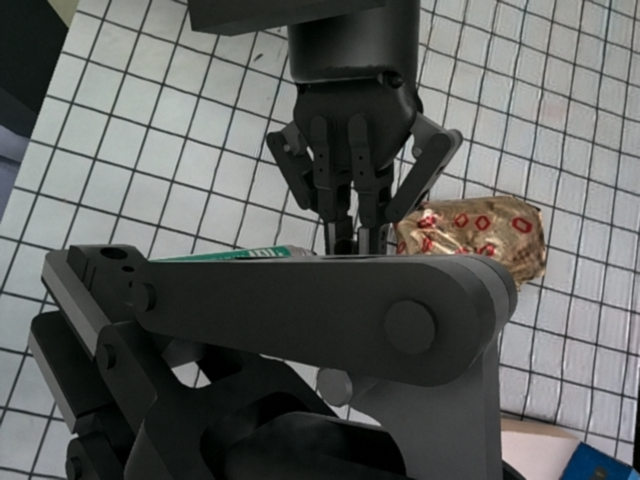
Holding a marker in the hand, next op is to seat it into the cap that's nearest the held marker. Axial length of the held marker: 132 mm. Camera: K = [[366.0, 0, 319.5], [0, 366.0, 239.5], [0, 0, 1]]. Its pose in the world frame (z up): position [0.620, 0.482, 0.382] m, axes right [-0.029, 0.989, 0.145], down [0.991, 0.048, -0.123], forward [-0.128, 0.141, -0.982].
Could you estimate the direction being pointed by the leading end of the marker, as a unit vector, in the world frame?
[-0.18, 0.62, -0.76]
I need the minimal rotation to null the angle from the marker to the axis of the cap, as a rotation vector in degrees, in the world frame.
[1, -8, -6]
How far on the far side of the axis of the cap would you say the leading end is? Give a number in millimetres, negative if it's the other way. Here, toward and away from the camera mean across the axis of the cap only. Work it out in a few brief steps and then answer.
Leading end at [316, 254], cap at [343, 248]
Gap along the axis ≈ 27.1 mm
Pushed straight in, it lands at [338, 258]
Its miss has a component of 3.4 px away from the camera
Scale that way ≈ 1.31 px/mm
Offset = 3.4 / 1.31 = 2.6 mm
Final answer: 2.6
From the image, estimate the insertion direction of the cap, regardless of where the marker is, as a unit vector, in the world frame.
[0.00, 0.64, -0.77]
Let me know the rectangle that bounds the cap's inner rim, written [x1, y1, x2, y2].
[334, 239, 352, 258]
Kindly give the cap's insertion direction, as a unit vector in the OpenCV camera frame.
[0.52, 0.12, 0.84]
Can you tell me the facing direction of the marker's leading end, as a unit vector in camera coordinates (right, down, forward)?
[0.51, -0.05, 0.86]
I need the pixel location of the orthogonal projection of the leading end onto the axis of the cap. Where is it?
[322, 244]
